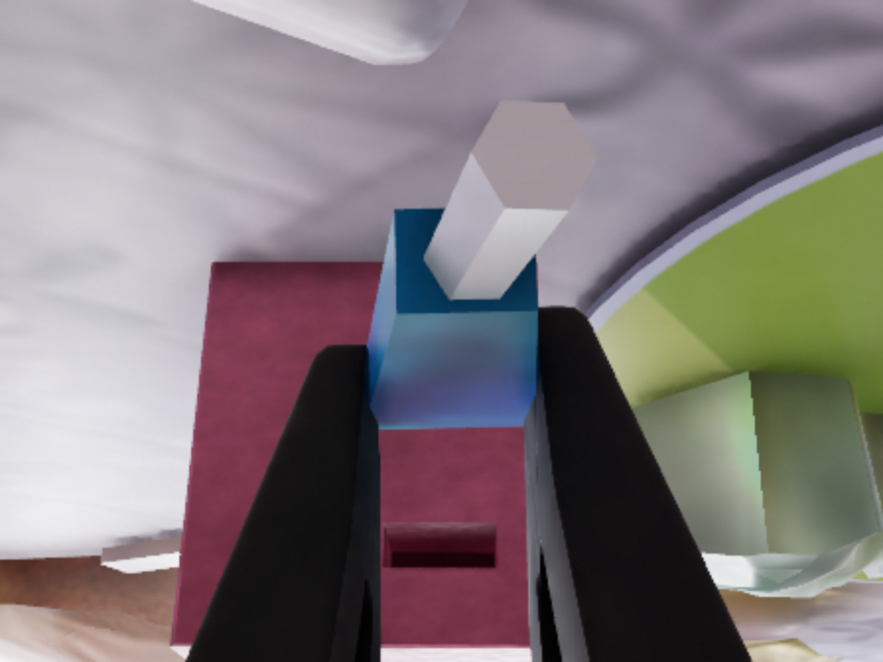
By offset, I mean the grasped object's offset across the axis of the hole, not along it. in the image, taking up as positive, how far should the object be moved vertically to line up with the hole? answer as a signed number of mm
+4.1 mm
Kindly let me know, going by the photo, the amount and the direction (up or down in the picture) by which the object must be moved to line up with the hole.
Up, 4.1 mm
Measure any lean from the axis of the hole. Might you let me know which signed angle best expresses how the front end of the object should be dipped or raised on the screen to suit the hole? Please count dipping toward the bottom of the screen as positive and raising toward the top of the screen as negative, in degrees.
+14°
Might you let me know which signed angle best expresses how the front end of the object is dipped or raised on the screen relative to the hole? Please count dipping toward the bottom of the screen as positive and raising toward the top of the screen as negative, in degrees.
-14°
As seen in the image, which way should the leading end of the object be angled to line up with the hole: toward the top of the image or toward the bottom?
bottom
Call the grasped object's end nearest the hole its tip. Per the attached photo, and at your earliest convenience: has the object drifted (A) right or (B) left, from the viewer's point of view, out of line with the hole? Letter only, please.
A
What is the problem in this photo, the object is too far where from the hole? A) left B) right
B
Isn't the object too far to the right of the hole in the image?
Yes
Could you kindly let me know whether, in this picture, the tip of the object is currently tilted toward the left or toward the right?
The tip is tilted toward the left.
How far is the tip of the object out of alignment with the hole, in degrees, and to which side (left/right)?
3 degrees, left
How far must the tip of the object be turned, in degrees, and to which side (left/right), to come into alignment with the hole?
3 degrees, right
